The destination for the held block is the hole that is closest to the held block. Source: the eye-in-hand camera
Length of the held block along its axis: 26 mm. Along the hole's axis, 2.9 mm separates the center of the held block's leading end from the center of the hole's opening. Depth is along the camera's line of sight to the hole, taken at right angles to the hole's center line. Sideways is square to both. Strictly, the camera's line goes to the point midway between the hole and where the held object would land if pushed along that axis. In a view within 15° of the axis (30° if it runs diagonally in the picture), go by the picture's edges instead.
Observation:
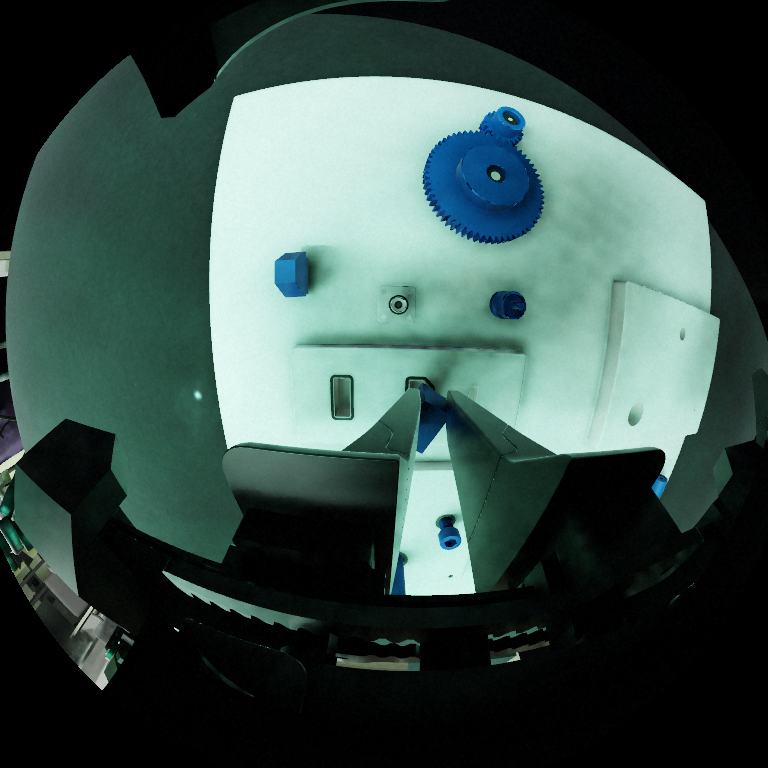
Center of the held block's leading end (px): (420, 400)
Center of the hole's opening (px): (419, 399)
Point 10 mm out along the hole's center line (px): (422, 406)
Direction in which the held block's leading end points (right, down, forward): [0.06, -0.37, 0.93]
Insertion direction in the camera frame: [-0.01, -0.28, 0.96]
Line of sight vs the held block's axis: 25°
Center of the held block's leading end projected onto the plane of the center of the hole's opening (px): (419, 398)
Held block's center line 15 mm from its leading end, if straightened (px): (424, 412)
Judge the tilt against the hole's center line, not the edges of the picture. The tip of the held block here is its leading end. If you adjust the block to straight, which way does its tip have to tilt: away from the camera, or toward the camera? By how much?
Away from the camera, 4 degrees
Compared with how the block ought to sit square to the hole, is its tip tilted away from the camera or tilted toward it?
Toward it
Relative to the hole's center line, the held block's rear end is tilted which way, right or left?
Left
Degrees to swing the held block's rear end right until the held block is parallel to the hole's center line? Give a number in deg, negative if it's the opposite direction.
6
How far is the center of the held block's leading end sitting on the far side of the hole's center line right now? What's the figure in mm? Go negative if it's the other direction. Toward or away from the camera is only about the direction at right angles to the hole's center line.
-0.5
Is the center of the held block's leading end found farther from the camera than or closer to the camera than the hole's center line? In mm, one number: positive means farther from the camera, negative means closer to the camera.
-0.5
